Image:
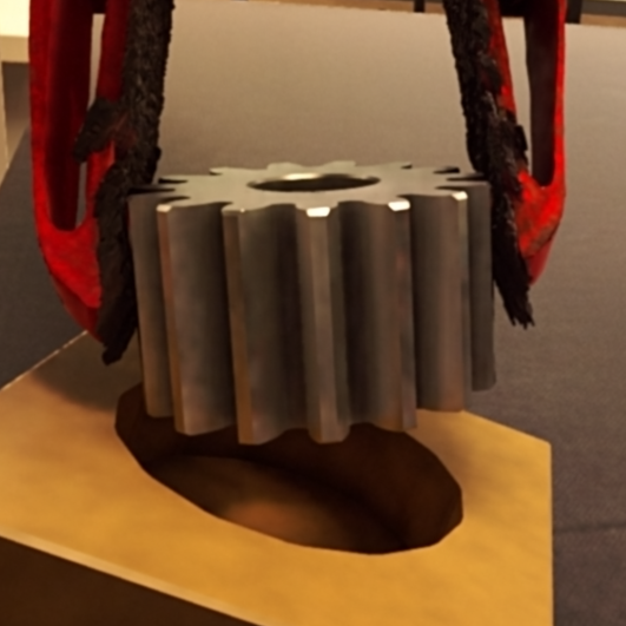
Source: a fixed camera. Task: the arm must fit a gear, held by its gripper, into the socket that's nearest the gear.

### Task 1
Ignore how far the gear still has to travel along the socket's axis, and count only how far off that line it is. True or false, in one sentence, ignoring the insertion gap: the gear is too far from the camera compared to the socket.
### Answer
True, it is too far from the camera.
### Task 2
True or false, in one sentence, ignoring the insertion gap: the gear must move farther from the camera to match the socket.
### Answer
False, it must not move farther from the camera.
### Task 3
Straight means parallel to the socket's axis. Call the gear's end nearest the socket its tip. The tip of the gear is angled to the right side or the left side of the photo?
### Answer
It is angled to the right side.
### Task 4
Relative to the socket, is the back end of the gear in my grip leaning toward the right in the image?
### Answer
No
